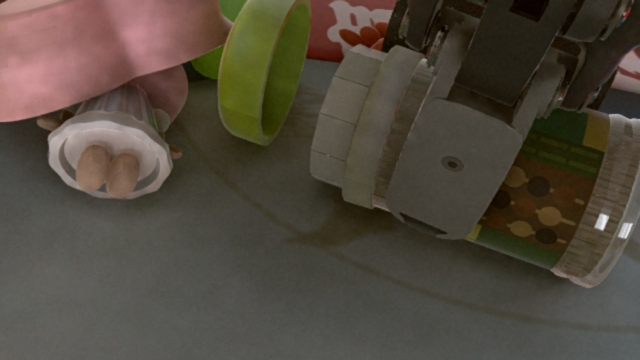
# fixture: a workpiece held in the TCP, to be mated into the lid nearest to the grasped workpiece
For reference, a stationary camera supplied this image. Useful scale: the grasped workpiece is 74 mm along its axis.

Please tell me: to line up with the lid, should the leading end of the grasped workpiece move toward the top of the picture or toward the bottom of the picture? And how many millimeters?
up, 6.8 mm
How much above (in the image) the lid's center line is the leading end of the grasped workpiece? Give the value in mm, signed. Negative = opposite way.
-6.8
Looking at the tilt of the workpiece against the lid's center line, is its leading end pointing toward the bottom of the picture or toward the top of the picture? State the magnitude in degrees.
up, 2 degrees
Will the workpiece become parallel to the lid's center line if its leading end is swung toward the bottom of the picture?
yes
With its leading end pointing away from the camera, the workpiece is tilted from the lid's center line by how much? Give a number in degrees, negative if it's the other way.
5
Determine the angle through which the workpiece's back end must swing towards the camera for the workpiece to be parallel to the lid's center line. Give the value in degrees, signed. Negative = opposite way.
-5
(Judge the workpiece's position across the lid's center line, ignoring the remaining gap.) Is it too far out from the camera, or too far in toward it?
Too far in toward the camera, 6.8 mm.
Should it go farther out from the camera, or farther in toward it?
Farther out from the camera, 6.8 mm.
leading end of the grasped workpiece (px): x=336, y=112
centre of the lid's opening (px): x=286, y=71
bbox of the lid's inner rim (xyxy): [261, 2, 308, 138]
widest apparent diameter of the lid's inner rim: 140 px
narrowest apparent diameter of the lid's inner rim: 31 px
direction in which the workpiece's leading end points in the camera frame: [-0.92, -0.33, 0.20]
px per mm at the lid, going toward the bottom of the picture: 3.6
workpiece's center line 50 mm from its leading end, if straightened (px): x=522, y=167
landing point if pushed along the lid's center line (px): x=274, y=94
